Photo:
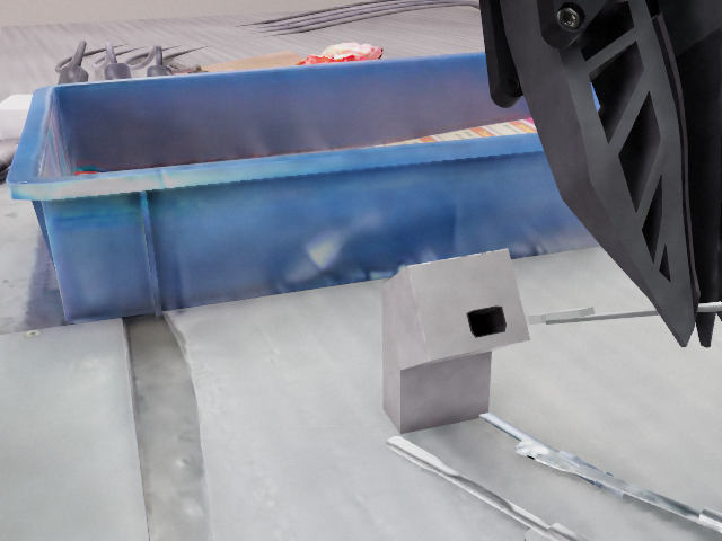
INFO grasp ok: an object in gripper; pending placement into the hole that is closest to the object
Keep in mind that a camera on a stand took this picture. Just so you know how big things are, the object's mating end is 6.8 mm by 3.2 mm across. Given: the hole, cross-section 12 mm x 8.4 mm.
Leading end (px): [534, 319]
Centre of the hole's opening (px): [487, 321]
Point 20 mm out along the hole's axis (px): [510, 312]
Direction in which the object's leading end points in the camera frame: [-0.25, 0.10, 0.96]
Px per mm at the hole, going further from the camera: 2.7
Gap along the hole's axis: 0.0272 m
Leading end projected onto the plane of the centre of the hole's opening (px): [500, 330]
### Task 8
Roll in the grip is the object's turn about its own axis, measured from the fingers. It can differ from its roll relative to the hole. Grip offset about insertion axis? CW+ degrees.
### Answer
-8°
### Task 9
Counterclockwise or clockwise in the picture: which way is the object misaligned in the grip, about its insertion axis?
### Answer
counterclockwise
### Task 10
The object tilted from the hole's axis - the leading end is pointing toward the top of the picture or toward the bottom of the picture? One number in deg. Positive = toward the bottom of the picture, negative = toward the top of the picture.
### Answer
-6
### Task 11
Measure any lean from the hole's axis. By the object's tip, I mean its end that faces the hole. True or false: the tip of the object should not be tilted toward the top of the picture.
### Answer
True
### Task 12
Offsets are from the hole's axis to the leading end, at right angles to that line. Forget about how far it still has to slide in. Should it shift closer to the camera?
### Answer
Yes
